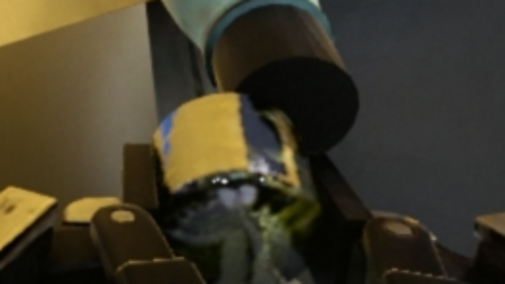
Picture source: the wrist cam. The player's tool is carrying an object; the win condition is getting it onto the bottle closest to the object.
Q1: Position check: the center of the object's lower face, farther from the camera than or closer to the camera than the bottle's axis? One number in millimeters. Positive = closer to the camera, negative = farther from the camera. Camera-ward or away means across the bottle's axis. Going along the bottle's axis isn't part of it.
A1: -4.0
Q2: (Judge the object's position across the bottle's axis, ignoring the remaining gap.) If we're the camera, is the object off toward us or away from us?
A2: away from us
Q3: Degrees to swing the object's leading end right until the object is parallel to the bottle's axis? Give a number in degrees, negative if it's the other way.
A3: -4
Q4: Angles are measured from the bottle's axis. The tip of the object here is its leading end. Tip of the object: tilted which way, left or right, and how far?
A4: 4° to the right
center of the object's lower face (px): (225, 153)
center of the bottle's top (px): (292, 113)
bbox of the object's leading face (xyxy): [149, 91, 303, 207]
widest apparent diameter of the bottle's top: 136 px
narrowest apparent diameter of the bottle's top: 104 px
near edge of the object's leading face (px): (204, 94)
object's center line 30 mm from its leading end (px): (236, 243)
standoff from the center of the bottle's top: 3.2 mm
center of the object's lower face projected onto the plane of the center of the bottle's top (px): (223, 145)
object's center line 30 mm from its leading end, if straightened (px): (246, 240)
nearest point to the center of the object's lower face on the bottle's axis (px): (295, 120)
